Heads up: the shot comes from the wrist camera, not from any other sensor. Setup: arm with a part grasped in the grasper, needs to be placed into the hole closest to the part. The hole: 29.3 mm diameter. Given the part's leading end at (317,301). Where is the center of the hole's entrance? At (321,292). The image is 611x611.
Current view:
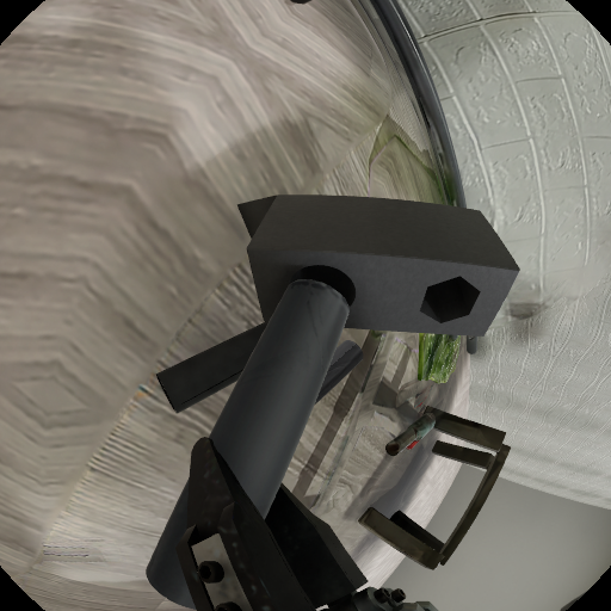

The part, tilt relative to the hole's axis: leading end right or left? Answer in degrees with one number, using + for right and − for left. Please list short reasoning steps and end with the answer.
Leading end at (317,301)
50 mm back along its center line: (267,412)
If it were straight, that would be at (297,414)
The difference has a component of 32.0 px left
At about 3.05 px/mm, that's 32.0 / 3.05 = 10.5 mm
Its tail end leans asin(10.5 / 50) = 12° that way, so its leading end points right
So: +12
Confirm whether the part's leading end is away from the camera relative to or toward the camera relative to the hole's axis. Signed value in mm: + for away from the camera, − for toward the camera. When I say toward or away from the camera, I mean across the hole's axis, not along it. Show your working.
Leading end at (317,301), hole at (321,292)
Gap along the axis ≈ 4.8 mm
Pushed straight in, it lands at (318,294)
Its miss has a component of 2.2 px away from the camera
Scale that way ≈ 1.68 px/mm
Offset = 2.2 / 1.68 = 1.3 mm
So: +1.3
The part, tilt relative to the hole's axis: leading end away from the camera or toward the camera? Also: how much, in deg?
Toward, 10°
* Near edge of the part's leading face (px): (319,280)
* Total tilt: 16°
